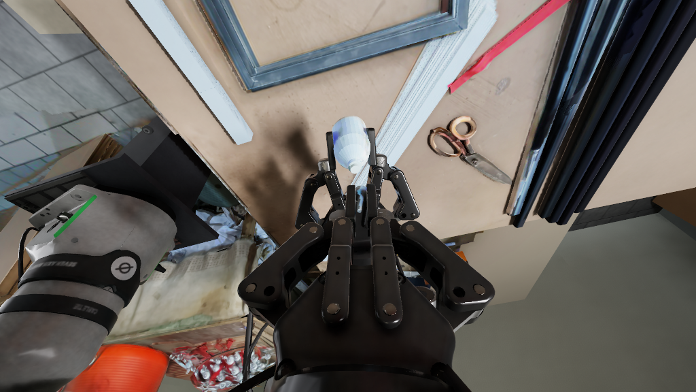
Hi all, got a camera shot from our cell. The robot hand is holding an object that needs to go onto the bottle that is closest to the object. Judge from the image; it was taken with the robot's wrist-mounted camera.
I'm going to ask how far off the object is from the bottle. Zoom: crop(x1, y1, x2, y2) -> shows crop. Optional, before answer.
crop(310, 140, 420, 250)
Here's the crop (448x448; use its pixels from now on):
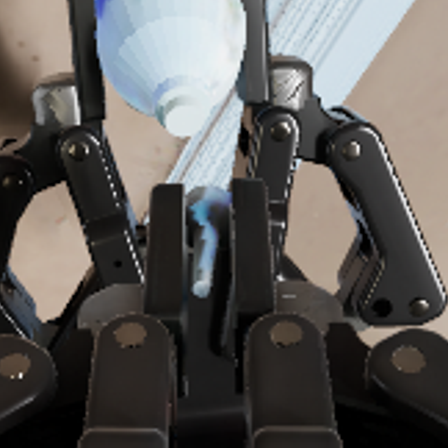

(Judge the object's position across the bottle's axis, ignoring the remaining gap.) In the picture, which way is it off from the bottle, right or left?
right

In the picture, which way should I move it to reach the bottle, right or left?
left

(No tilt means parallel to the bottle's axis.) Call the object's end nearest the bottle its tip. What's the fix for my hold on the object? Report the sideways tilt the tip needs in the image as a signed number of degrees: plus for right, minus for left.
-6°

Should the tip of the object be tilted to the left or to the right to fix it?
The tip should be tilted to the left.

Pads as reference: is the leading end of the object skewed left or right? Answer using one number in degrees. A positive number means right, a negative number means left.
+3

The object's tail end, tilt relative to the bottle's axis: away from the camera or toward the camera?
Toward

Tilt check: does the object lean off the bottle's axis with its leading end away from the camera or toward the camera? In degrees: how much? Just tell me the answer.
Away, 22 degrees
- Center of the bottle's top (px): (185, 121)
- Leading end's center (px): (208, 214)
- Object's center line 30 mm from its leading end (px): (200, 282)
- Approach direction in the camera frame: [-0.08, -0.70, 0.71]
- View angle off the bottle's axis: 39 degrees
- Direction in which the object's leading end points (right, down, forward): [0.10, -0.40, 0.91]
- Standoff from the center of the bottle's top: 31 mm
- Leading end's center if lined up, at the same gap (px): (200, 216)
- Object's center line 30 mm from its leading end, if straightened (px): (227, 329)
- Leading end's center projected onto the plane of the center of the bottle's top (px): (192, 119)
